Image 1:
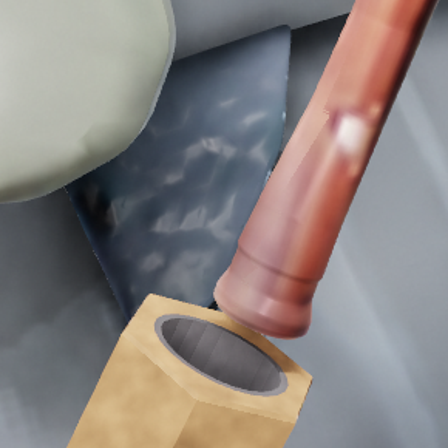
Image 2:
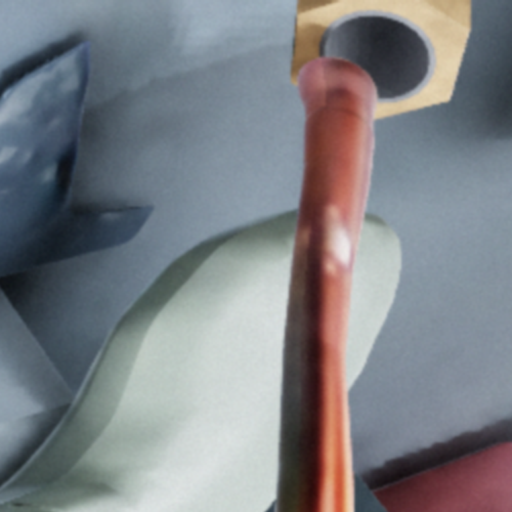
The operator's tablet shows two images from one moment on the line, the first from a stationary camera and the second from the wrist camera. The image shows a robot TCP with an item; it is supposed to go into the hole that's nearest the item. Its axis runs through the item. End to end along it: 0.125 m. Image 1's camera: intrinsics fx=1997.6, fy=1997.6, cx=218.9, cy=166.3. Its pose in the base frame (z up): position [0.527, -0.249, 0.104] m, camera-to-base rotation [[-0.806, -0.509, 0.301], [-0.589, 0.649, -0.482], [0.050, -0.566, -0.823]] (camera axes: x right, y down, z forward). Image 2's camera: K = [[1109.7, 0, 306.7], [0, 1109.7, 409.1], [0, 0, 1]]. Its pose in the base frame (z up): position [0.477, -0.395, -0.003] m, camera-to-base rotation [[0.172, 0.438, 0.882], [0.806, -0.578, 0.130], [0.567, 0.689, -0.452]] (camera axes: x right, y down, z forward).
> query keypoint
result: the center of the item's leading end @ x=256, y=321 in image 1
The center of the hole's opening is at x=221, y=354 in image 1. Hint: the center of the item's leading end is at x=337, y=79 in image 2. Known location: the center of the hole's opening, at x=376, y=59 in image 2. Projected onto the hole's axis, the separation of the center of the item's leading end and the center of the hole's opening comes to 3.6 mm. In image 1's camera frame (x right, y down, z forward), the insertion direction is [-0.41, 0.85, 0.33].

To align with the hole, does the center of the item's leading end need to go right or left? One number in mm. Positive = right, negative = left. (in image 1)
-1.9

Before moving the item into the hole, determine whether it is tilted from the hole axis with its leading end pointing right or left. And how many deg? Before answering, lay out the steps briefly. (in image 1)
Leading end at x=256, y=321
30 mm back along its center line: x=354, y=86
If it were straight, that would be at x=371, y=95
The difference has a component of 19.6 px left
At about 9.17 px/mm, that's 19.6 / 9.17 = 2.1 mm
Its back end leans asin(2.1 / 30) = 4° that way, so its leading end points right
Answer: right, 4°

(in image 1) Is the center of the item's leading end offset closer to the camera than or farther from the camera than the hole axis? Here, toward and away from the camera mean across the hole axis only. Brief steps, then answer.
Image 1: leading end at x=256, y=321, hole at x=221, y=354
Image 2: leading end at x=337, y=79, hole at x=376, y=59
Let g be the gap along the axis, d the offset away from image 1's camera, and s the offset to the right in image 1
s ≈ 1.9 mm
In image 1 it looks 5.1 mm out along the axis: 0.91 g + 0.41 d = 5.1
In image 2 it looks -4.8 mm across the axis (right is positive): -0.91 d - 0.42 s = -4.8
Solving: g = 3.6 mm, d = 4.4 mm
Answer: farther
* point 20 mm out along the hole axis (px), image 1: x=297, y=204
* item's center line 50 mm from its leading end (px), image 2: x=320, y=452
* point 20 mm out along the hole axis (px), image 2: x=368, y=186
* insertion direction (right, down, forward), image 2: [0.08, -0.90, 0.43]
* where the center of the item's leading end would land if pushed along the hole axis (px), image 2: x=338, y=58
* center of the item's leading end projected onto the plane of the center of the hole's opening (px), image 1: x=243, y=347

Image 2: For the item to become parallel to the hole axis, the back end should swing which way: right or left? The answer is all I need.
left

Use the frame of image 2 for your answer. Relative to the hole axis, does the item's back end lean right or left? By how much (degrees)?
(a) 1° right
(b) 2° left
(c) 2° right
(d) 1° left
c

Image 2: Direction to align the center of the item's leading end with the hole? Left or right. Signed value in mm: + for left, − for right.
-4.8

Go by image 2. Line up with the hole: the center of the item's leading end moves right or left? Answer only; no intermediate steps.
right
